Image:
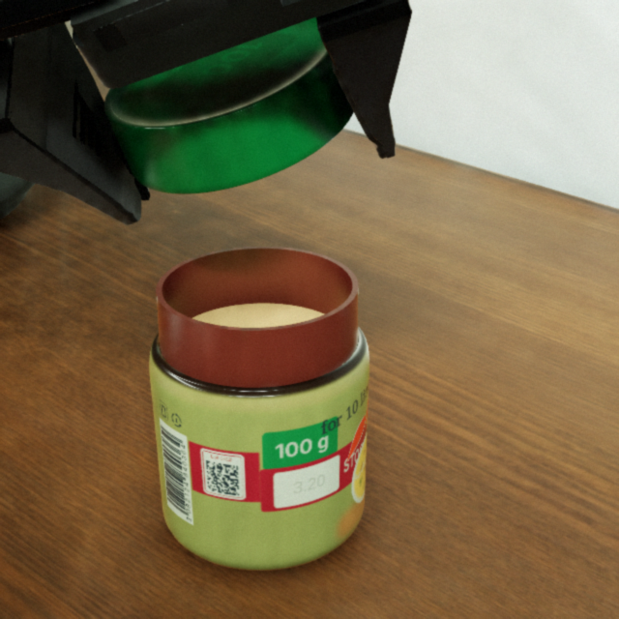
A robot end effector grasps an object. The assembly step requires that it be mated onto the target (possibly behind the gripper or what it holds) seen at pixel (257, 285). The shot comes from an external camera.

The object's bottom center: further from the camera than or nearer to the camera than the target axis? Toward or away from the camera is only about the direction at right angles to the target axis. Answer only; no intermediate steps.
Further

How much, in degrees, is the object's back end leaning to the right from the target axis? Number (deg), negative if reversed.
-16

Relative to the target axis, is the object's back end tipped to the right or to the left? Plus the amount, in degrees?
Left, 16 degrees

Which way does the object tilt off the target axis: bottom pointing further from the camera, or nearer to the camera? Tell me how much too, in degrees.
Further, 8 degrees

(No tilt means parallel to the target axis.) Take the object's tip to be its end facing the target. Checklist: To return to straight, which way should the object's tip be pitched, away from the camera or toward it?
The tip should be pitched 8° toward the camera.
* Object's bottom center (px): (242, 129)
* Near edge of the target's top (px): (259, 330)
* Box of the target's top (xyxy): [156, 246, 358, 330]
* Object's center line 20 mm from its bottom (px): (219, 65)
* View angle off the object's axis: 66 degrees
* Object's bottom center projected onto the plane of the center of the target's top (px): (247, 276)
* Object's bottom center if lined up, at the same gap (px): (253, 136)
